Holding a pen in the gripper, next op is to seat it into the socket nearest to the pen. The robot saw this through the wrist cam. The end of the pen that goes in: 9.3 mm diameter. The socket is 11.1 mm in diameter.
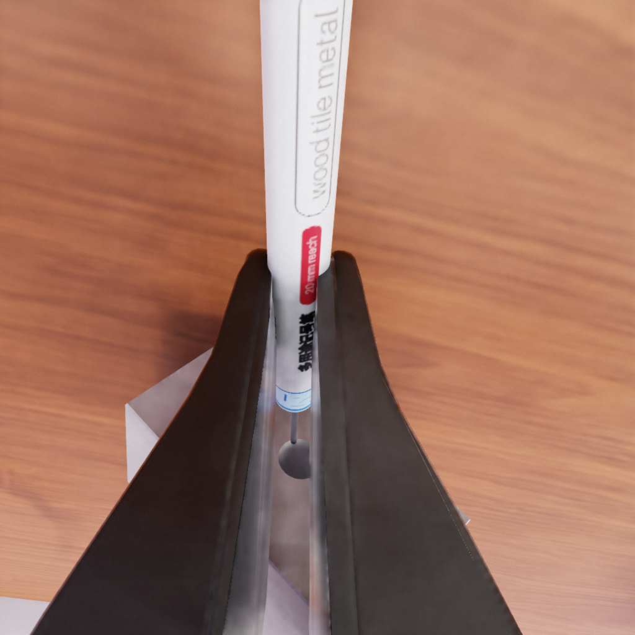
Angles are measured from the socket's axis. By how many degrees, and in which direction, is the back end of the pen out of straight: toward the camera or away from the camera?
4°, toward the camera

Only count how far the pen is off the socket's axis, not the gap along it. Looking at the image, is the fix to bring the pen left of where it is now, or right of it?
The fix is to bring it right.

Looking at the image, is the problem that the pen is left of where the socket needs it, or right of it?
It's left of it.

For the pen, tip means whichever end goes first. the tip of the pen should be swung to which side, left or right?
left

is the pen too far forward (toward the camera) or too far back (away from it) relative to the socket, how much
too far back, 2 mm

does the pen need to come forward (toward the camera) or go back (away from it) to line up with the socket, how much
forward, 2 mm
